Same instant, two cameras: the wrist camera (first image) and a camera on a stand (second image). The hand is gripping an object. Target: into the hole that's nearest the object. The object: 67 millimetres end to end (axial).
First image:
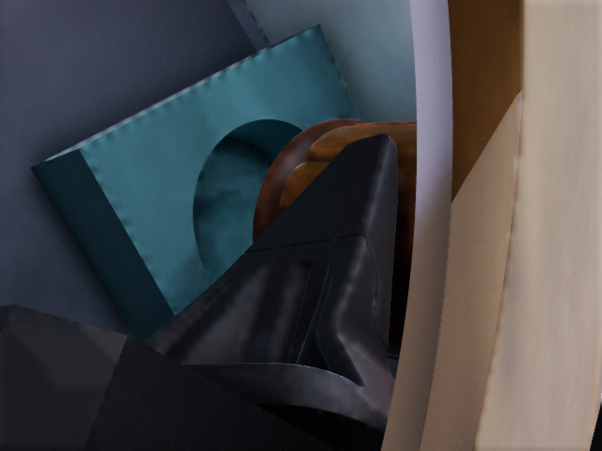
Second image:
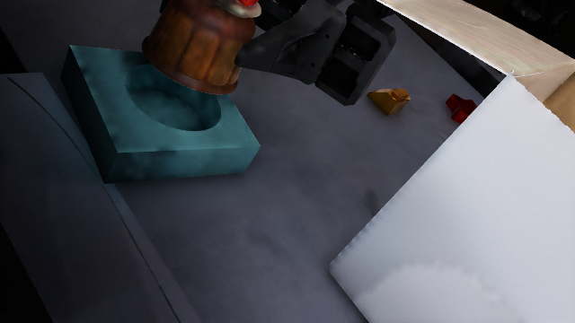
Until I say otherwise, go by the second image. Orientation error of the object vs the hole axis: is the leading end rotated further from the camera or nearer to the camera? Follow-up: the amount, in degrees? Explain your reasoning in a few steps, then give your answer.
Leading end at [189, 67]
30 mm back along its center line: [208, 26]
If it were straight, that would be at [207, 29]
The difference has a component of 3.2 px further from the camera
At about 0.75 px/mm, that's 3.2 / 0.75 = 4.3 mm
Its tail end leans asin(4.3 / 30) = 8° that way, so its leading end points nearer to the camera
Final answer: Nearer, 8 deg
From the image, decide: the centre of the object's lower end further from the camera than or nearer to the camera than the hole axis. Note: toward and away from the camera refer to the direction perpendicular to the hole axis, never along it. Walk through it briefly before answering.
The second image: leading end at [189, 67], hole at [174, 96]
The first image: leading end at [338, 235], hole at [283, 225]
Let g be the gap along the axis, d the offset away from the second image's camera, and s the offset to the right in the second image
s ≈ 0.5 mm
In the second image it looks 21.0 mm out along the axis: 0.82 g + 0.58 d = 21.0
In the first image it looks 4.8 mm across the axis (down is positive): 0.97 d - 0.25 s = 4.8
Solving: g = 22.0 mm, d = 5.1 mm
Final answer: Further
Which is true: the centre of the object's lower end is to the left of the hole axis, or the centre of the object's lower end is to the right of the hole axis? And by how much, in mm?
Right, 0.5 mm
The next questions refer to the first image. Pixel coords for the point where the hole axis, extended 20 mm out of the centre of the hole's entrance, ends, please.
[334, 217]
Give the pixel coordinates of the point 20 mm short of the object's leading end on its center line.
[398, 239]
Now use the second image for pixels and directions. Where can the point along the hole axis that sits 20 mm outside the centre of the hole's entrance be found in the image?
[185, 72]
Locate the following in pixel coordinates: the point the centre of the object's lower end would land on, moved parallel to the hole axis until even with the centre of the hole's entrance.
[177, 92]
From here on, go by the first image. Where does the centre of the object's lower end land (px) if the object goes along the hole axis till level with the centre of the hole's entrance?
[282, 241]
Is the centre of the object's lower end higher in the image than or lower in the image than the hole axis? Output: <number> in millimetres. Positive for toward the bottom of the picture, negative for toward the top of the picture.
4.9
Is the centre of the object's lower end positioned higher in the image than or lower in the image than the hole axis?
Lower
